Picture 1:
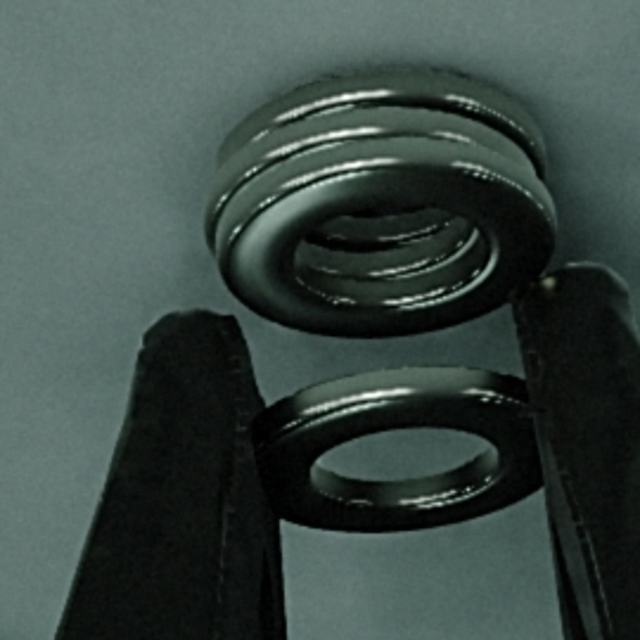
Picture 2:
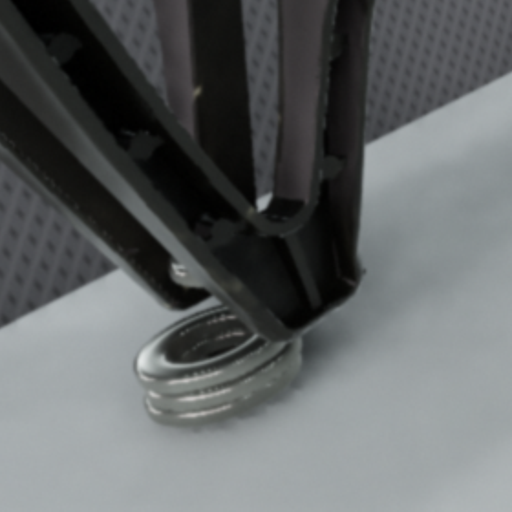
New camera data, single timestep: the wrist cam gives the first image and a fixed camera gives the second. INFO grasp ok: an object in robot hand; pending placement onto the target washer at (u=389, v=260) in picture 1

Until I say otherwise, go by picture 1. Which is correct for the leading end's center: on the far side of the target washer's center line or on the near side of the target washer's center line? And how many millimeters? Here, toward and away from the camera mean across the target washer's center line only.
Far side, 8 mm

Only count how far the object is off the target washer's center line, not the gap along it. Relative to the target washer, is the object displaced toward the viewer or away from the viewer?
Away from the viewer
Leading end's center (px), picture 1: (402, 440)
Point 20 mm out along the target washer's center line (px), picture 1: (420, 591)
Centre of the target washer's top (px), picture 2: (210, 336)
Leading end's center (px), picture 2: (248, 252)
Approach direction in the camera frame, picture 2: [0.26, 0.93, 0.25]
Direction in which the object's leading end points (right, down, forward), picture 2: [0.24, 0.94, 0.24]
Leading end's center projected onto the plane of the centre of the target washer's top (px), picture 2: (265, 306)
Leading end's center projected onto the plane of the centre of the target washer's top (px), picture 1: (391, 329)
